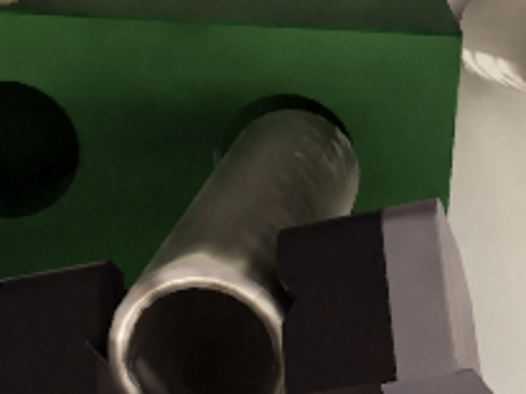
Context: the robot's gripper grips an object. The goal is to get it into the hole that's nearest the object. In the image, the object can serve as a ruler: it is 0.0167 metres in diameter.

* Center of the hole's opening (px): (284, 162)
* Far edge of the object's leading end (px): (293, 236)
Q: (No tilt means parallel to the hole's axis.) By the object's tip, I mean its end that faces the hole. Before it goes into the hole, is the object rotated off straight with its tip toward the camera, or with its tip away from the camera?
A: It's rotated with its tip away from the camera.
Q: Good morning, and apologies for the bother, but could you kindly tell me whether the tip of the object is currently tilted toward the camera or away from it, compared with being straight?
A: Away
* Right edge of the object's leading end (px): (360, 174)
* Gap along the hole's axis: 10.2 mm
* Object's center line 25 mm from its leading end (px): (264, 230)
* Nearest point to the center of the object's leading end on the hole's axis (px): (284, 186)
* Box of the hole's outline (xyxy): [213, 93, 355, 229]
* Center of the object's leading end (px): (293, 172)
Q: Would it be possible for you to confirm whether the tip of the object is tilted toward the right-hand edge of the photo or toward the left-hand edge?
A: It is tilted toward the right-hand edge.
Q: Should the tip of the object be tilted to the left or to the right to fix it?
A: The tip should be tilted to the left.
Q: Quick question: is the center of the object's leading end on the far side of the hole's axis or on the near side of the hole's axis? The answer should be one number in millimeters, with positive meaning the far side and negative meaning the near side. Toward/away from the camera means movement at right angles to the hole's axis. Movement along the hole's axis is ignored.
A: -1.9
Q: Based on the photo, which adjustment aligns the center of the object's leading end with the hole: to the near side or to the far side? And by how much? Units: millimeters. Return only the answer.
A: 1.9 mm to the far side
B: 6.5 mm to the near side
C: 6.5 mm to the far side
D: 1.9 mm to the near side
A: A
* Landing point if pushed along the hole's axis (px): (293, 148)
